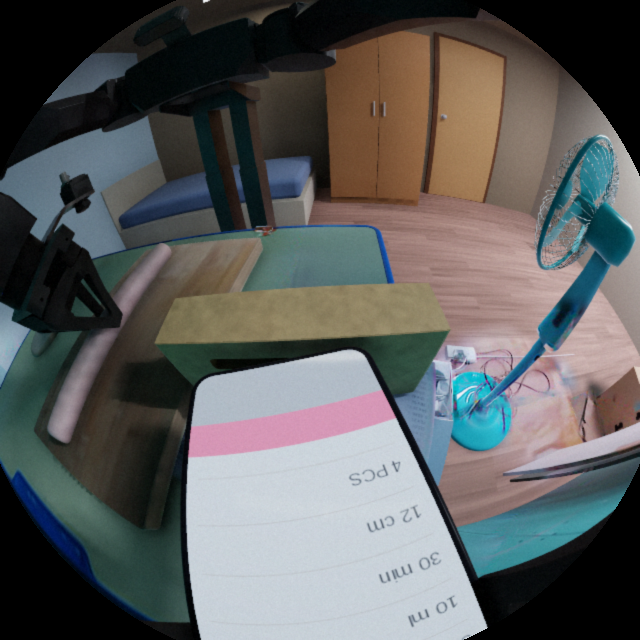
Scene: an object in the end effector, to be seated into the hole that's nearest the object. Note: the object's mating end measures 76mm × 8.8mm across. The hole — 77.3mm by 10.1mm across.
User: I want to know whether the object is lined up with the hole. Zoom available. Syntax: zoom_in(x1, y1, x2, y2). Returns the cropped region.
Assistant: zoom_in(140, 270, 500, 630)
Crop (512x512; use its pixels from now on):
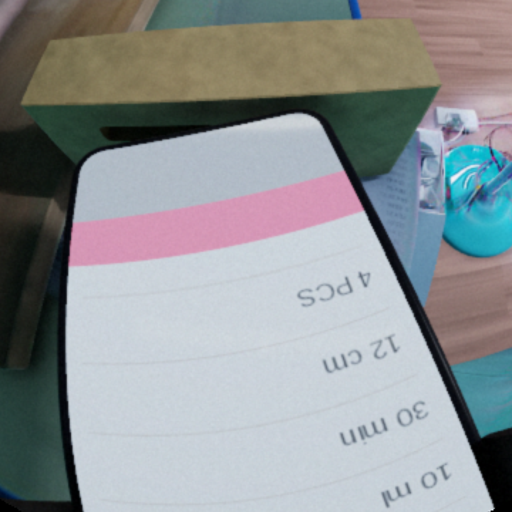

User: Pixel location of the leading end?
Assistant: (197, 135)

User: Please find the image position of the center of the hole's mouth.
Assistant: (202, 132)

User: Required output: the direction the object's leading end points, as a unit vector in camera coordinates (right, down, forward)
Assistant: [-0.21, -0.58, 0.79]

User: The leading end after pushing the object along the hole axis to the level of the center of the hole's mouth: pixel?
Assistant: (200, 109)

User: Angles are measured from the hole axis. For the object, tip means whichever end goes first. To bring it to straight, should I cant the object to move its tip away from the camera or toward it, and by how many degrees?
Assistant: Tip toward the camera, 14°

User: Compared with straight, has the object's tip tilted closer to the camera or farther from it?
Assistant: Farther from the camera.

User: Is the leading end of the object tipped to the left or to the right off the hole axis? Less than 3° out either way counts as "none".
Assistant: Left

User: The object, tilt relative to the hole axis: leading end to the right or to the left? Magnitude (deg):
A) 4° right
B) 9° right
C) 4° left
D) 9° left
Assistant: D

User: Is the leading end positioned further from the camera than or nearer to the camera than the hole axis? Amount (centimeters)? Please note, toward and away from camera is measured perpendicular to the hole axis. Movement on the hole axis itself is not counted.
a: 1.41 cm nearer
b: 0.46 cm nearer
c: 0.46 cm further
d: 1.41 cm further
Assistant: a

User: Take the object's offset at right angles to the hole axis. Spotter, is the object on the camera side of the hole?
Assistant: Yes
